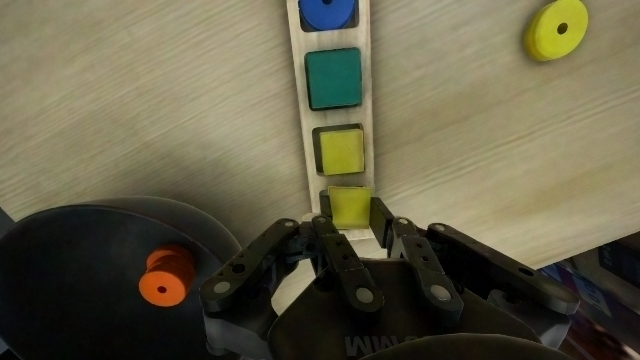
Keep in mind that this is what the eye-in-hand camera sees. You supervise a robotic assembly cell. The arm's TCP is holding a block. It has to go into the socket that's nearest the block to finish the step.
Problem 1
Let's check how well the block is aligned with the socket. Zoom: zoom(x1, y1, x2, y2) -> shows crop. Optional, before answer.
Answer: zoom(300, 140, 410, 250)
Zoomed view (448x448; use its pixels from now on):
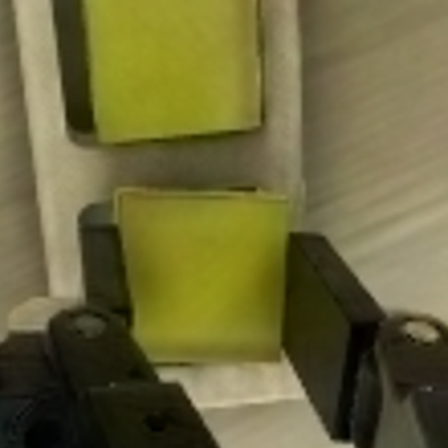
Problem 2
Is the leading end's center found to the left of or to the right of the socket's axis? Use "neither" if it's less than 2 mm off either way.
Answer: Right
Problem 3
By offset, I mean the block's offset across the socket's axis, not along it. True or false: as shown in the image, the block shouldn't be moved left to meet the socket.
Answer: False
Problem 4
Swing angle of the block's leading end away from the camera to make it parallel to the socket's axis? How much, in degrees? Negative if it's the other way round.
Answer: -13.2
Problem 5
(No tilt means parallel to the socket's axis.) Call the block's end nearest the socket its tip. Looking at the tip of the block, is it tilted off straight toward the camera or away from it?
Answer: Away
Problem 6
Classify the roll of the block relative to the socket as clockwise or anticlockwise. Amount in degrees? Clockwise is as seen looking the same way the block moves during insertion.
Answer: 8.7 deg clockwise
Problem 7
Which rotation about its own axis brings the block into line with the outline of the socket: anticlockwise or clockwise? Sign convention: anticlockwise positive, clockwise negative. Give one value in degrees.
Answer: 8.7
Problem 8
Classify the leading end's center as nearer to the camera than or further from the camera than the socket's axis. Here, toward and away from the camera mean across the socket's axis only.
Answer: Nearer
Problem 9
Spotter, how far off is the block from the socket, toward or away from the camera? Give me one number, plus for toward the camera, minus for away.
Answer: +5.0 mm
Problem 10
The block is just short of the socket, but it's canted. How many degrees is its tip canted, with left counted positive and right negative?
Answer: +5.3°
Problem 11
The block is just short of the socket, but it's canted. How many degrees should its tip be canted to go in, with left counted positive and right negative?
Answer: -5.3°
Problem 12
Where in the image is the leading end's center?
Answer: [191, 270]
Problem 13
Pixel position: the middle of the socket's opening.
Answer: [178, 282]
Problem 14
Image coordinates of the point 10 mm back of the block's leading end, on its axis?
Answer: [200, 279]
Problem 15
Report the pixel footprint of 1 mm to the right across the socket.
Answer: 4.8
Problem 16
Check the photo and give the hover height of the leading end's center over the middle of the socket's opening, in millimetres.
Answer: 6.9
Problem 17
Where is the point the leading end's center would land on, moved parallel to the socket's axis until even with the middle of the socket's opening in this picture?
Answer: [186, 256]
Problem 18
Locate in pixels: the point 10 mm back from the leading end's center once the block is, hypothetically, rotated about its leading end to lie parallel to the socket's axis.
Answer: [199, 292]
